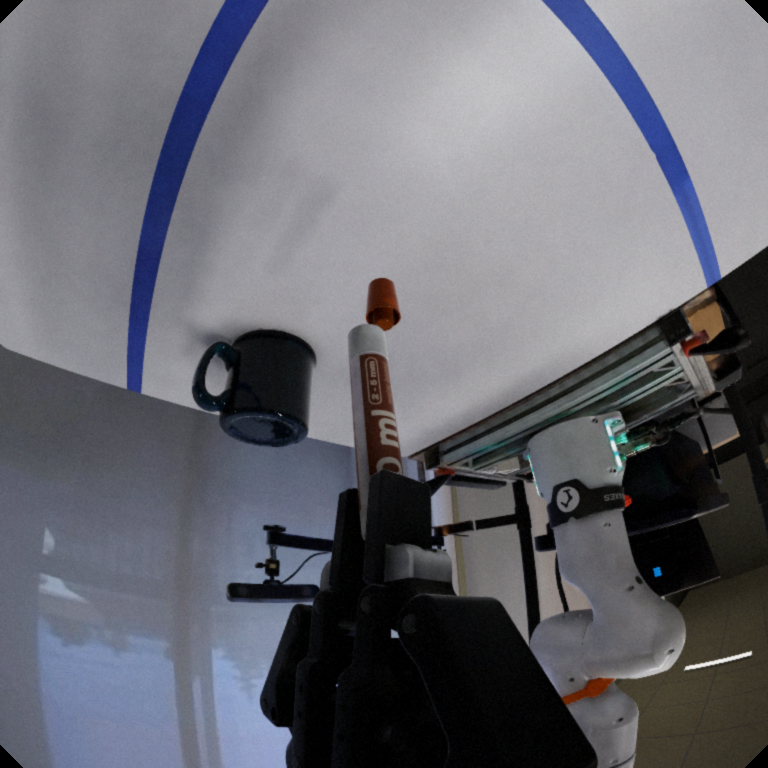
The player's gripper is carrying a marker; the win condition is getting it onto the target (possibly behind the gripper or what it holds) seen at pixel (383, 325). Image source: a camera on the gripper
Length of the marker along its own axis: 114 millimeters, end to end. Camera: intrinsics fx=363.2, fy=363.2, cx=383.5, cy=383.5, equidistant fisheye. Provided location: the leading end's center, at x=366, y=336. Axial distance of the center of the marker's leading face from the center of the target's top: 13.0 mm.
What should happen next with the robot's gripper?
Swing the marker's tail end 3° left and 3° farther from the camera, pivoting on its leading end. Shift the marker 8.7 mm right and 8.1 mm farther from the camera. Then slide it straight on.
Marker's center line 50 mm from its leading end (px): x=375, y=432
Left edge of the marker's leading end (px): x=347, y=338
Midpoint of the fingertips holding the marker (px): x=383, y=488
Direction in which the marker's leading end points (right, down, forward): [-0.10, -0.82, 0.56]
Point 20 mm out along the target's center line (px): x=385, y=357
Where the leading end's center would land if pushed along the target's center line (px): x=365, y=315
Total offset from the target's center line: 11.9 mm
